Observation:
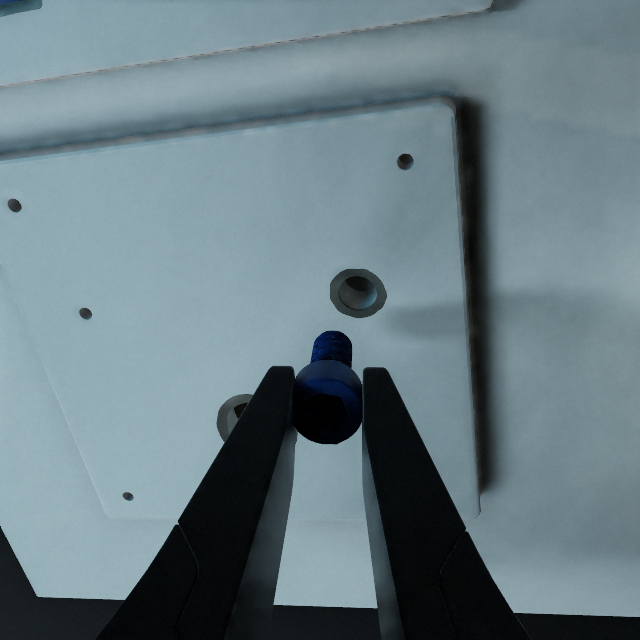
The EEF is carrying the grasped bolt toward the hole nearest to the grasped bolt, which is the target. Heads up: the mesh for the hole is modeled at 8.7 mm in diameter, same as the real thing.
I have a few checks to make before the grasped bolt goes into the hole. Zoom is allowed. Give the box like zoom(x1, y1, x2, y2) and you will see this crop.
zoom(210, 190, 500, 480)
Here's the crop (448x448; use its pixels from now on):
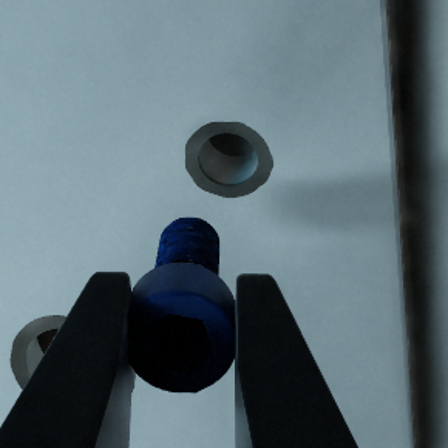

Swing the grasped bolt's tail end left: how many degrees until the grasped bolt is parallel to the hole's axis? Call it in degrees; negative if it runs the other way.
+4

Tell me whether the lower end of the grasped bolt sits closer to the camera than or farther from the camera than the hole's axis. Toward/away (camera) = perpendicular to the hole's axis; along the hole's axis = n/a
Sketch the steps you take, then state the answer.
Leading end at (189, 243), hole at (227, 160)
Gap along the axis ≈ 17.1 mm
Pushed straight in, it lands at (206, 183)
Its miss has a component of 28.2 px farther from the camera
Scale that way ≈ 5.93 px/mm
Offset = 28.2 / 5.93 = 4.8 mm
Final answer: Farther

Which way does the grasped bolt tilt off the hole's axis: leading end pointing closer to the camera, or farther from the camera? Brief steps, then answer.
Leading end at (189, 243)
20 mm back along its center line: (182, 308)
If it were straight, that would be at (165, 332)
The difference has a component of 25.2 px closer to the camera
At about 6.82 px/mm, that's 25.2 / 6.82 = 3.7 mm
Its tail end leans asin(3.7 / 20) = 11° that way, so its leading end points farther from the camera
Final answer: Farther

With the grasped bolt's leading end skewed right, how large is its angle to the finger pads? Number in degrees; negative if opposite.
+1
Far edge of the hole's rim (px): (221, 185)
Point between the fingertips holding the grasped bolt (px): (171, 299)
